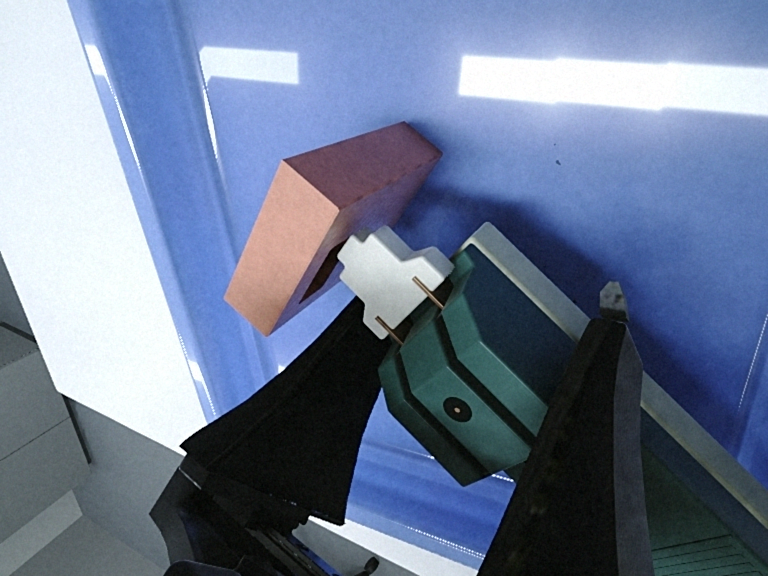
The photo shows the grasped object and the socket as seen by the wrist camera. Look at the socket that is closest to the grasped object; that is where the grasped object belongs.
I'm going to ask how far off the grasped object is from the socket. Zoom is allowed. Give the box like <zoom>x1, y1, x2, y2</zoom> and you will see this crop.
<zoom>170, 100, 510, 440</zoom>
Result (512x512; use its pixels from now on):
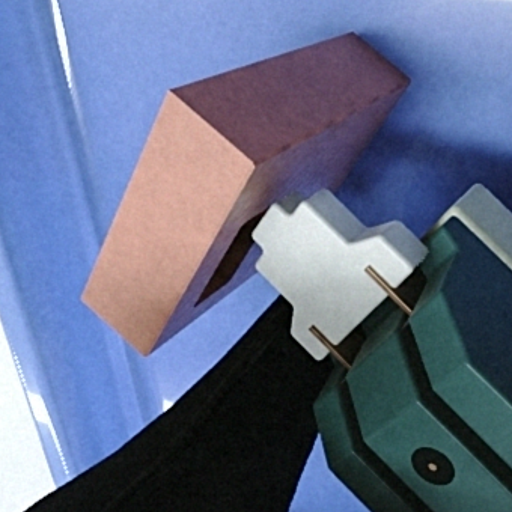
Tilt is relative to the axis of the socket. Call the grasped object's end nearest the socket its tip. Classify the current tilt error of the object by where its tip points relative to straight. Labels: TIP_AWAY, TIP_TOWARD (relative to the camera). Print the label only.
TIP_TOWARD
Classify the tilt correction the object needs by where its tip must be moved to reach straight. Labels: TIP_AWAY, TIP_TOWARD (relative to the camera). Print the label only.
TIP_AWAY
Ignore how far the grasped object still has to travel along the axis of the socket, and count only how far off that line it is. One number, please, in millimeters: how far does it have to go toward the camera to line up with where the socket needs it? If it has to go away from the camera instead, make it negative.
-11.0 mm
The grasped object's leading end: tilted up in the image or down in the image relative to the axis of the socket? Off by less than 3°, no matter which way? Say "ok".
up
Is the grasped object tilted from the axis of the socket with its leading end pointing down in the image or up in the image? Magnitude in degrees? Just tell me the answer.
4° up
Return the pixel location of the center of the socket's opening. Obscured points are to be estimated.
(235, 255)
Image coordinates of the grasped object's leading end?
(272, 212)
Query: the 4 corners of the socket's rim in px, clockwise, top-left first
(242, 224), (280, 199), (229, 281), (191, 309)
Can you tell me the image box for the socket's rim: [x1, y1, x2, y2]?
[191, 199, 280, 309]
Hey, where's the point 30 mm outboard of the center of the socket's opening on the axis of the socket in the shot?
(347, 353)
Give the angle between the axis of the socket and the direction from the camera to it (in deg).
78
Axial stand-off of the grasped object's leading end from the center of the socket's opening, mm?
2.2 mm
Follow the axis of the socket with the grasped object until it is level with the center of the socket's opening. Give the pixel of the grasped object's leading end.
(263, 204)
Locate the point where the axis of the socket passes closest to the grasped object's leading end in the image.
(243, 262)
